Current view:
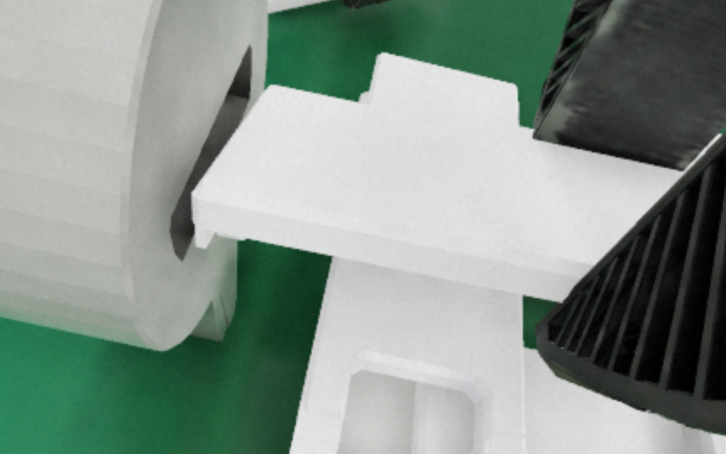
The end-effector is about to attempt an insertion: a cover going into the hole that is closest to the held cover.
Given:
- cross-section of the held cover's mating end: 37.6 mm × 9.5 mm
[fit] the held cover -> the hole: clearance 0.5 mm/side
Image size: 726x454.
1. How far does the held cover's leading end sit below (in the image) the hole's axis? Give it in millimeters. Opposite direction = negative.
0.5
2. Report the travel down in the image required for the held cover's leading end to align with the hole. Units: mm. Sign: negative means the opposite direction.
-0.5
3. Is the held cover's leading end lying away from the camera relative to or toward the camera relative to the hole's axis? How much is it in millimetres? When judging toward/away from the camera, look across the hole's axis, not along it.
Toward, 0.7 mm
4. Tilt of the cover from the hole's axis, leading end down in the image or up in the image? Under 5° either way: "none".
none
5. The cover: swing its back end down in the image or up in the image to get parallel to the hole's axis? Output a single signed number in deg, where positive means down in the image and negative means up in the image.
1
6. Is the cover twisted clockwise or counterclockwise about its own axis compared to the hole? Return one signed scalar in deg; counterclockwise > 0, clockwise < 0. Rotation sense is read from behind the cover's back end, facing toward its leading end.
-18
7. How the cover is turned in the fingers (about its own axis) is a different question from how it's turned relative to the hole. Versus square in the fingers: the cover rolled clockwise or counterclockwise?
Clockwise
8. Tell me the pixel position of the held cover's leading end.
[234, 154]
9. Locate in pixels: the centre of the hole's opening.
[217, 146]
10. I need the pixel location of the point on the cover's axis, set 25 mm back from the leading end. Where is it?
[400, 188]
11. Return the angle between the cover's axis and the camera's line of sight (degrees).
76°
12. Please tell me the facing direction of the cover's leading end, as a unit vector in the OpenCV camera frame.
[-0.98, -0.20, -0.02]
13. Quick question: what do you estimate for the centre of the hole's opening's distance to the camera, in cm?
8.3 cm
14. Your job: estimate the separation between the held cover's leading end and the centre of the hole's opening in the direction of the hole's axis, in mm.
2.7 mm
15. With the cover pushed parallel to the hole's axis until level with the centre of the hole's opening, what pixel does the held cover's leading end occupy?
[216, 150]
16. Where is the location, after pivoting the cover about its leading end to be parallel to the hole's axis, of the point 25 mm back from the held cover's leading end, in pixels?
[398, 192]
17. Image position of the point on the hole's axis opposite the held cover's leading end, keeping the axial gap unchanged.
[235, 150]
